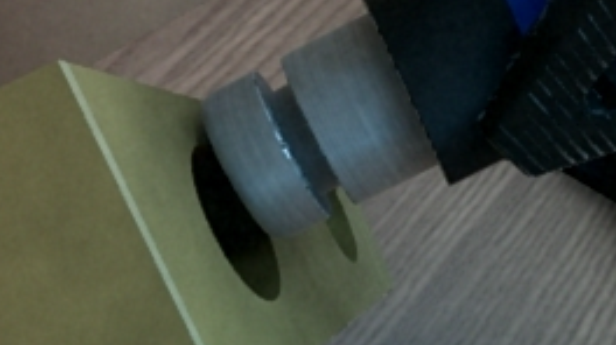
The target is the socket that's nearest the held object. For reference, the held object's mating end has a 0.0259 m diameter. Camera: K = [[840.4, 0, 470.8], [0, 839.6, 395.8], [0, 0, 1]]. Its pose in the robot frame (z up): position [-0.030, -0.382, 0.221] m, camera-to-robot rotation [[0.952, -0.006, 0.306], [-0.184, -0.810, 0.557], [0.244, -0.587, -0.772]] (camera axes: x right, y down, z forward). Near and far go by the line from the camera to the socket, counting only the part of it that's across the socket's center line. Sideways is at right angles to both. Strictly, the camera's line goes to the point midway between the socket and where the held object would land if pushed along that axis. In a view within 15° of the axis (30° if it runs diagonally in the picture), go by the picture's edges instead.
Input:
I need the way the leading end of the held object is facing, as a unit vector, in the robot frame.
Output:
[-0.84, -0.14, -0.52]
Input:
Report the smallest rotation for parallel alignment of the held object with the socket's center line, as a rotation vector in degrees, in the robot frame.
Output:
[3, -1, -5]
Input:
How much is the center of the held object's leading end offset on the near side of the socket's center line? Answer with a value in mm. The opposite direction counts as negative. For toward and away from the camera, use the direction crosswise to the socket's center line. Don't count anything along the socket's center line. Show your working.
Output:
Leading end at (241,172), socket at (239,224)
Gap along the axis ≈ 2.4 mm
Pushed straight in, it lands at (228,178)
Its miss has a component of 11.2 px to the far side
Scale that way ≈ 1.81 px/mm
Offset = 11.2 / 1.81 = 6.2 mm
So: -6.2
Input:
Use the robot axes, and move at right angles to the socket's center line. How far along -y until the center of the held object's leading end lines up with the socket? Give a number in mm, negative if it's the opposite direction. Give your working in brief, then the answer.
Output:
Move toward the bottom of the picture ≈ 7.3 mm, along [0.45, -0.60, -0.66]
Move to the far side ≈ -6.2 mm, along [0.30, 0.80, -0.52]
y: 7.3 × -0.6 + -6.2 × 0.8 = -9.3 mm
So: +9.3
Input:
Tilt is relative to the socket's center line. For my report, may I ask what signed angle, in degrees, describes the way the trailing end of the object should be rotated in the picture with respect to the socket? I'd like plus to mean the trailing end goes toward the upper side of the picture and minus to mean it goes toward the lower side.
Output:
-3°
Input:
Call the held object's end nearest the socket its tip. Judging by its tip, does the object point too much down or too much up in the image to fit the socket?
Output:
down
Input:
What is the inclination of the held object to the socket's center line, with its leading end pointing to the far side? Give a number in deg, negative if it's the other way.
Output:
-5
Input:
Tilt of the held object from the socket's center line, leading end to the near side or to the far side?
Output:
near side
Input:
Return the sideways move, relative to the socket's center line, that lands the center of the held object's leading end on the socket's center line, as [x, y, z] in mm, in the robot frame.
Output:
[1.4, -9.3, -1.5]
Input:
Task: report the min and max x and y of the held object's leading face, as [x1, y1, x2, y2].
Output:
[197, 99, 280, 242]
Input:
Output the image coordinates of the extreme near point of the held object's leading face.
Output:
(225,176)
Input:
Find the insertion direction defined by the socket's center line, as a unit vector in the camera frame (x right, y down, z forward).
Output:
[-0.93, 0.35, 0.14]
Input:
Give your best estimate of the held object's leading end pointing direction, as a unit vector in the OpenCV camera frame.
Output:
[-0.90, 0.43, 0.07]
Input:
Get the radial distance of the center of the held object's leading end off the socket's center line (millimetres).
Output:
9.6
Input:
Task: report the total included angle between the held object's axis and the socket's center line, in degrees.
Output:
6
